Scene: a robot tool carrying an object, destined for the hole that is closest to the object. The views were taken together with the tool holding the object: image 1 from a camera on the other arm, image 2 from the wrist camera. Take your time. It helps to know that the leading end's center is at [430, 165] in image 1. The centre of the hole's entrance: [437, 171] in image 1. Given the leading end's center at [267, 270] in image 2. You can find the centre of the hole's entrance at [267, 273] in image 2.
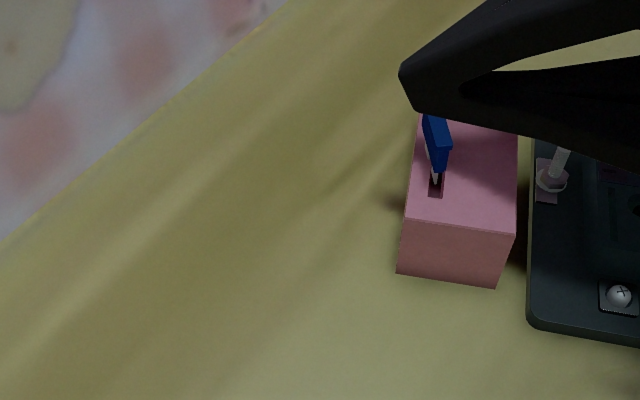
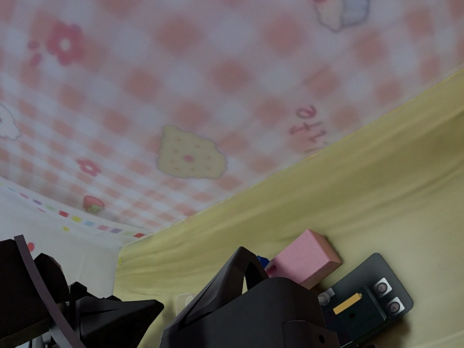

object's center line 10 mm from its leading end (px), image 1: [434, 140]
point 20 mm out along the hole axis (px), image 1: [448, 121]
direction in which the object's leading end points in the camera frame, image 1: [0.02, 0.61, 0.79]
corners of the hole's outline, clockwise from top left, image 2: [257, 278], [275, 264], [277, 269], [259, 282]
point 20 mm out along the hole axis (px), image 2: [249, 271]
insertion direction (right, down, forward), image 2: [0.71, 0.40, 0.58]
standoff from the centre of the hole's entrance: 0.1 mm
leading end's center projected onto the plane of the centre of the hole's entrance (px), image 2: [267, 270]
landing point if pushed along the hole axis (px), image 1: [430, 165]

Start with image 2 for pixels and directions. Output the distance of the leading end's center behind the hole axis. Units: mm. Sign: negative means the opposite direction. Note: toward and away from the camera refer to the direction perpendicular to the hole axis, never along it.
0.0

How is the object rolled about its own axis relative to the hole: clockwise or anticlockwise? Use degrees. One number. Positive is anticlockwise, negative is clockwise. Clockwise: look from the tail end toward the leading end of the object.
17

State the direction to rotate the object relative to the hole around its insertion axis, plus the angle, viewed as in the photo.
clockwise, 17°

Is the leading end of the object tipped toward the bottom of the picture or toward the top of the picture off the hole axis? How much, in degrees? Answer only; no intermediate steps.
1 degree down
